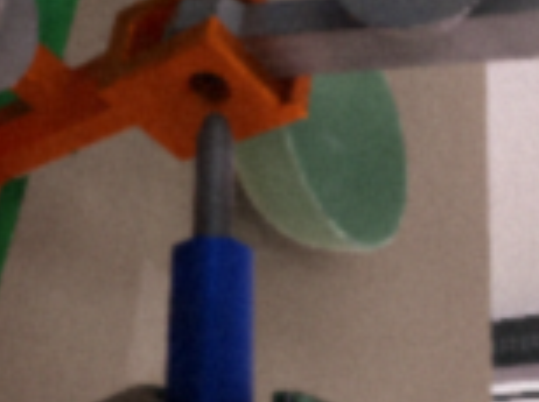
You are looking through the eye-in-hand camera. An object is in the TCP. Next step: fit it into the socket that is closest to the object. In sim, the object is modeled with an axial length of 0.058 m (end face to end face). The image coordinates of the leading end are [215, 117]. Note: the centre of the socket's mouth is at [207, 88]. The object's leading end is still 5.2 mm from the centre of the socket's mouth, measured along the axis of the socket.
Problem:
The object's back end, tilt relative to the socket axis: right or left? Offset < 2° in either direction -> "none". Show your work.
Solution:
Leading end at [215, 117]
30 mm back along its center line: [211, 288]
If it were straight, that would be at [184, 284]
The difference has a component of 27.2 px right
At about 6.83 px/mm, that's 27.2 / 6.83 = 4.0 mm
Its back end leans asin(4.0 / 30) = 8° that way, so its leading end points left
Answer: Right
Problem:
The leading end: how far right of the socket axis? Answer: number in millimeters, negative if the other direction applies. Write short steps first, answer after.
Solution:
Leading end at [215, 117], socket at [207, 88]
Gap along the axis ≈ 5.2 mm
Pushed straight in, it lands at [220, 92]
Its miss has a component of 13.3 px right
Scale that way ≈ 6.1 px/mm
Offset = 13.3 / 6.1 = 2.2 mm
Answer: 2.2
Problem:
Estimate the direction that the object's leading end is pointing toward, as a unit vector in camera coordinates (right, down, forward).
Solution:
[0.02, -0.92, 0.38]
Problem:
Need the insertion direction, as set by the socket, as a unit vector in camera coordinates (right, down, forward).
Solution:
[0.16, -0.91, 0.39]
